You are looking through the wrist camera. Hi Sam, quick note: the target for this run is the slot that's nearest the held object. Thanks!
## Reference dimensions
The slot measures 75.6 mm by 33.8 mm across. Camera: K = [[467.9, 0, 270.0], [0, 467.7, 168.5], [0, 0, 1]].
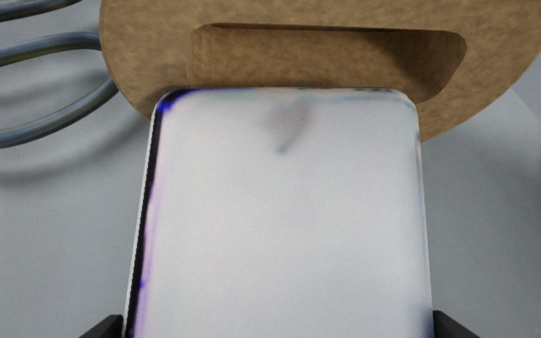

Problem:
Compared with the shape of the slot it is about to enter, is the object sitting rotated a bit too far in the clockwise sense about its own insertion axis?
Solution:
No
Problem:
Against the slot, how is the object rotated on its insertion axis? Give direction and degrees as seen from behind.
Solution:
Anticlockwise 9°
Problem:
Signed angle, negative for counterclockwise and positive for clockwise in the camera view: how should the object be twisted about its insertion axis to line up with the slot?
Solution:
9°
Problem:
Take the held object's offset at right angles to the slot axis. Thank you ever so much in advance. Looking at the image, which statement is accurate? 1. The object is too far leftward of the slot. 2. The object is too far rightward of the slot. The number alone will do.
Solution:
1
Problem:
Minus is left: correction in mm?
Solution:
11.7 mm
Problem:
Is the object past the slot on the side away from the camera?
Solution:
Yes
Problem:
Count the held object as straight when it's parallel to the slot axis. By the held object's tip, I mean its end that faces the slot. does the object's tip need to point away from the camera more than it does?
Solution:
yes
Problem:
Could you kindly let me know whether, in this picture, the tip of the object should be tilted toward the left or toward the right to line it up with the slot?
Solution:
The tip should be tilted toward the left.
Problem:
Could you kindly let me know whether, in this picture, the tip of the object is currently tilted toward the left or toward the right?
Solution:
The tip is tilted toward the right.
